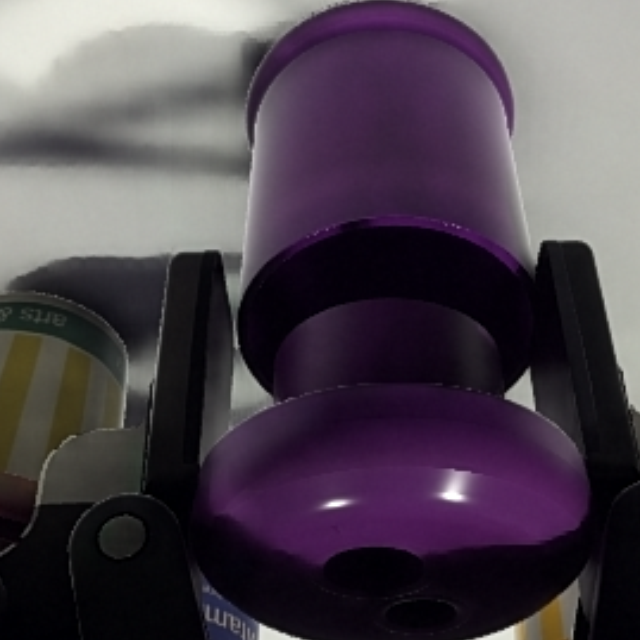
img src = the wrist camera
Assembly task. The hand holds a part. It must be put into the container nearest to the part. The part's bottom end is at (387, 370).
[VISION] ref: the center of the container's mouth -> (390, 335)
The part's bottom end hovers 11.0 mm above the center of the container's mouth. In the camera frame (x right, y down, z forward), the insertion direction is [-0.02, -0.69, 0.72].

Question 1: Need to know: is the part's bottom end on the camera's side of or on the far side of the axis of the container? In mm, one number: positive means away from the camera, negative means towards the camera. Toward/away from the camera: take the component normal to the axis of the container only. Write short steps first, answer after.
Leading end at (387, 370), container at (390, 335)
Gap along the axis ≈ 11.0 mm
Pushed straight in, it lands at (384, 310)
Its miss has a component of 25.5 px towards the camera
Scale that way ≈ 5.15 px/mm
Offset = 25.5 / 5.15 = 5.0 mm
Answer: -5.0

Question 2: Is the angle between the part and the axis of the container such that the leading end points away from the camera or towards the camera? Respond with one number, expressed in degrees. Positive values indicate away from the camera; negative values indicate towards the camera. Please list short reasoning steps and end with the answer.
If it were straight, the part would be seen about 47° from end-on
It's seen about 54° from end-on
Its back end leans 54 - 47 = 7° away from the camera, so its leading end points towards the camera
Answer: -7

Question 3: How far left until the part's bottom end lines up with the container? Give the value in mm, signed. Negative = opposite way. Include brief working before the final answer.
Leading end at (387, 370), container at (390, 335)
Gap along the axis ≈ 11.0 mm
Pushed straight in, it lands at (384, 310)
Its miss has a component of 4.2 px left
Scale that way ≈ 7.28 px/mm
Offset = 4.2 / 7.28 = 0.6 mm
Answer: -0.6
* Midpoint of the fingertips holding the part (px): (381, 277)
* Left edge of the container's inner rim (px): (248, 342)
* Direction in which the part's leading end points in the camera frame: [-0.01, -0.77, 0.64]
